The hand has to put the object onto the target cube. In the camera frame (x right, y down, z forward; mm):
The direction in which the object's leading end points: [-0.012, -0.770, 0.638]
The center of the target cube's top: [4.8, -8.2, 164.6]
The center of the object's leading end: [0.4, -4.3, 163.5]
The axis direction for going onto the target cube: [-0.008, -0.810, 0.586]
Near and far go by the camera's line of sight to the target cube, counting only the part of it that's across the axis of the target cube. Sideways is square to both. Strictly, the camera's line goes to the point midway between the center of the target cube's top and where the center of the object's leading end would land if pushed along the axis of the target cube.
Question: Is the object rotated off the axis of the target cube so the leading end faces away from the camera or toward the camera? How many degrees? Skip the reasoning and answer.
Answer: away, 3.8°

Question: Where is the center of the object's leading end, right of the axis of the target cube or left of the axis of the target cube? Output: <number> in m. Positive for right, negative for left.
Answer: -0.0045

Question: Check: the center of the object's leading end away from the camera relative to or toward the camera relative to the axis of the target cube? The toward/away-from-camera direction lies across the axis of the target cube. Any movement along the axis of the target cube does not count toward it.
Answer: away
